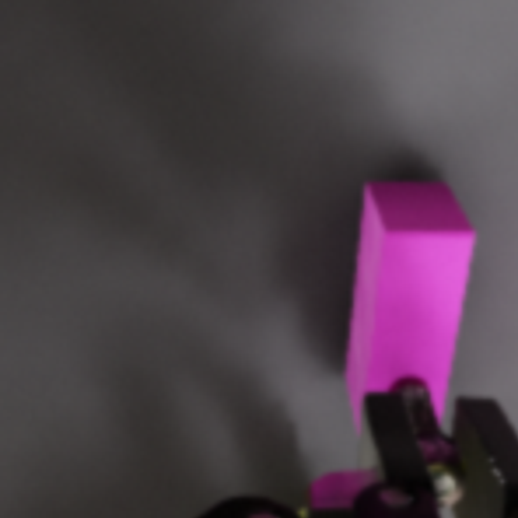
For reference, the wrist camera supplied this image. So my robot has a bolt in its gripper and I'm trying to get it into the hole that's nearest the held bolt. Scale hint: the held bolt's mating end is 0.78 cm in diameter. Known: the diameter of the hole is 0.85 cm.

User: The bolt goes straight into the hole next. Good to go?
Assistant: Yes. It's lined up and straight, so slide it straight in.
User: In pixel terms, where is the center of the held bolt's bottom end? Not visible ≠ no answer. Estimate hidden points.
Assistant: (411, 399)
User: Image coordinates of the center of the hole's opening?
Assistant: (408, 392)
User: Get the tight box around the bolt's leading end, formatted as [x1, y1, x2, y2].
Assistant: [391, 384, 430, 414]
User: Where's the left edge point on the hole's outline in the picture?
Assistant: (387, 398)
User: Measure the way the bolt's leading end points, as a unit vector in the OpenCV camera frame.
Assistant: [-0.04, -0.53, 0.85]
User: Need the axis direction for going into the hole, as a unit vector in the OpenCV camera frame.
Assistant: [-0.06, -0.51, 0.86]
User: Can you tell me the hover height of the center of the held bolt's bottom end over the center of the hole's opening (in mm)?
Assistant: 2.2 mm
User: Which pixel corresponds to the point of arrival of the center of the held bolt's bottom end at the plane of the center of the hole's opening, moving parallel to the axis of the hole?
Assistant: (408, 393)
